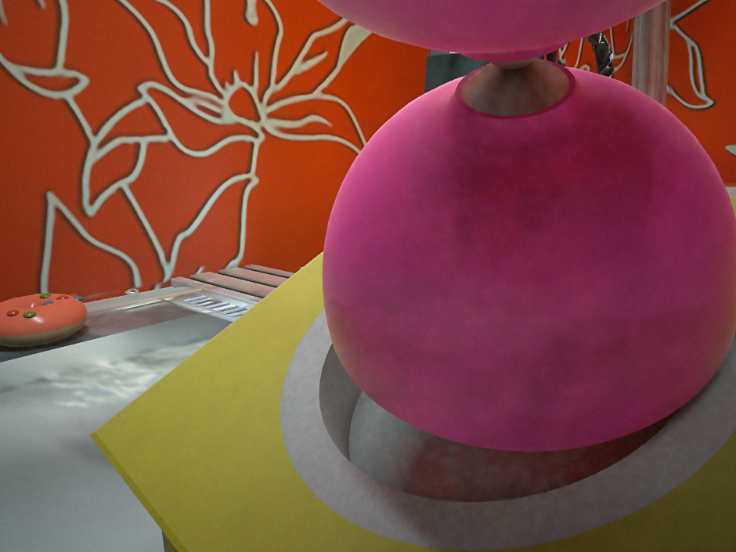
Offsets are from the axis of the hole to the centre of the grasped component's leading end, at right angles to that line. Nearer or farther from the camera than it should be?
farther

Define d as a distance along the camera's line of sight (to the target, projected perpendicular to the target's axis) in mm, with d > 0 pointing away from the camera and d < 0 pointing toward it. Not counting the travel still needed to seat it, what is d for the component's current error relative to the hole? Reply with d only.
1.8

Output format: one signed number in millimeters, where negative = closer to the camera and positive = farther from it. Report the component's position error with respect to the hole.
1.8

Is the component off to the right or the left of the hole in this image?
The right

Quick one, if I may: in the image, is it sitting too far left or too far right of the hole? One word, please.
right

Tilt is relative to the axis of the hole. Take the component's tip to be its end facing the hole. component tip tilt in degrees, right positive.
-10

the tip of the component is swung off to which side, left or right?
left

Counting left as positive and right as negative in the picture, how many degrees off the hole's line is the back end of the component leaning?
-10°

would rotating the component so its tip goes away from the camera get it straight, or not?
no
